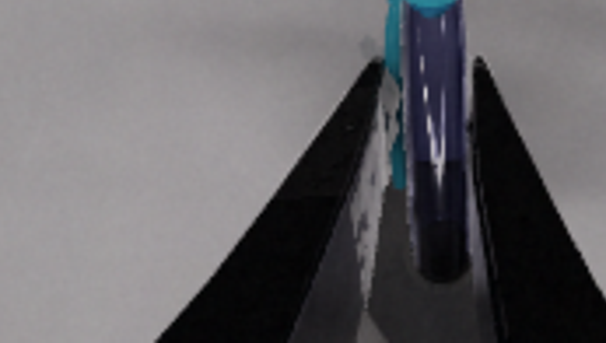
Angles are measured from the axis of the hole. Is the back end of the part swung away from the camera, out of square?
Yes

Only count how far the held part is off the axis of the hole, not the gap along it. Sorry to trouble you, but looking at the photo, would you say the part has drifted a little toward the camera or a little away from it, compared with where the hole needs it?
toward
